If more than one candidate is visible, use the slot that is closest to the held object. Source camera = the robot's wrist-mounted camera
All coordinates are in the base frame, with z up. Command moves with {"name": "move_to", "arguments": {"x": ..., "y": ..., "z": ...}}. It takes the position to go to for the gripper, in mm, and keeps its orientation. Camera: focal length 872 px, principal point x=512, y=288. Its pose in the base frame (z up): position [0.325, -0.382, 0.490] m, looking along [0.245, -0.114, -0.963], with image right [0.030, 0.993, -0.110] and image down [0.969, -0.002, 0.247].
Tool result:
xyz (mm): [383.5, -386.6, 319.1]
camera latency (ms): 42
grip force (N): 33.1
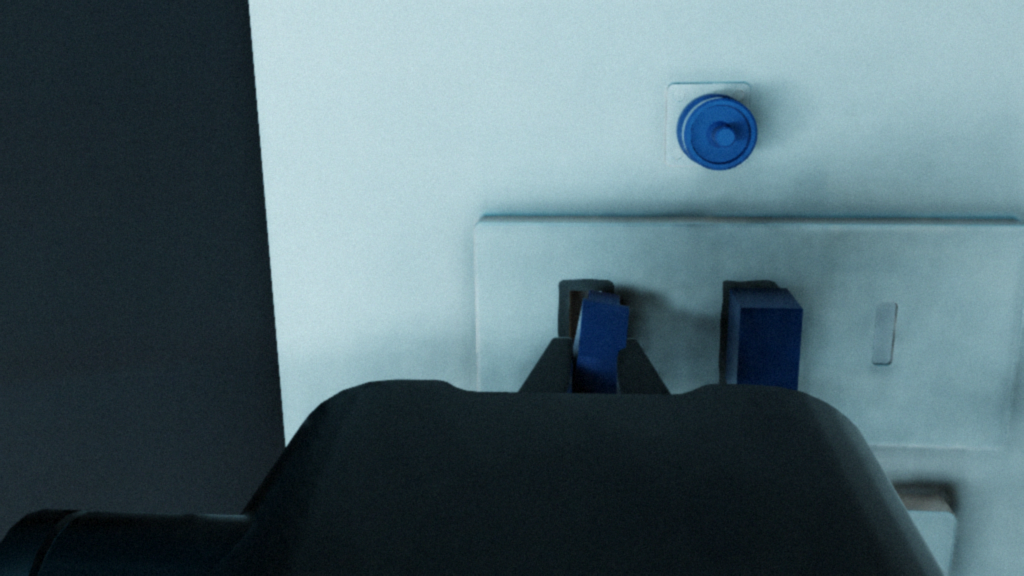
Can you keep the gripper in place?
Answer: {"name": "move_to", "arguments": {"x": 383.5, "y": -386.6, "z": 319.1}}
